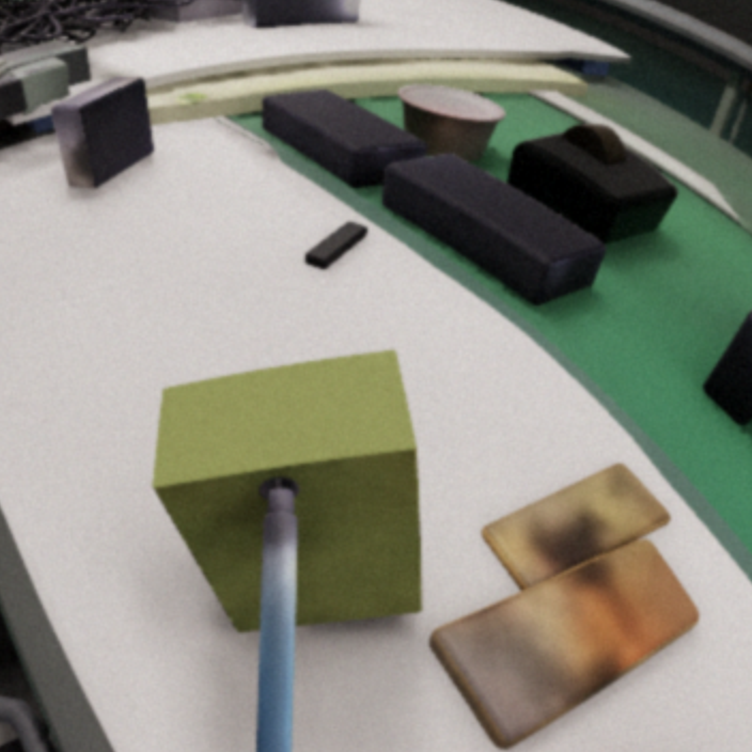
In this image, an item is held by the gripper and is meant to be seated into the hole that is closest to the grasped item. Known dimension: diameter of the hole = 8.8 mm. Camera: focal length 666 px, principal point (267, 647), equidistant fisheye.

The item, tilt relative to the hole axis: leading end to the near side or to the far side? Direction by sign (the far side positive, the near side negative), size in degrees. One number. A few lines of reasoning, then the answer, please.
If it were straight, the item would be seen about 52° from end-on
It's seen about 71° from end-on
Its back end leans 71 - 52 = 19° to the far side, so its leading end points to the near side
=> -19

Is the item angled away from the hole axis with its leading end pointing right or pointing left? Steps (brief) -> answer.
Leading end at (281, 492)
50 mm back along its center line: (275, 704)
If it were straight, that would be at (288, 689)
The difference has a component of 14.7 px left
At about 4.68 px/mm, that's 14.7 / 4.68 = 3.1 mm
Its back end leans asin(3.1 / 50) = 4° that way, so its leading end points right
=> Right

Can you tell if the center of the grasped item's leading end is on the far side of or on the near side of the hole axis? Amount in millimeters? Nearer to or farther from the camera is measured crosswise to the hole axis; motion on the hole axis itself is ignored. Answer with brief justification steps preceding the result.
Leading end at (281, 492), hole at (279, 490)
Gap along the axis ≈ 2.9 mm
Pushed straight in, it lands at (281, 482)
Its miss has a component of 7.0 px to the near side
Scale that way ≈ 2.58 px/mm
Offset = 7.0 / 2.58 = 2.7 mm
=> 2.7 mm to the near side
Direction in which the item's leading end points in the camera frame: [0.03, -0.99, 0.10]
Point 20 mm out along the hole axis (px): (281, 558)
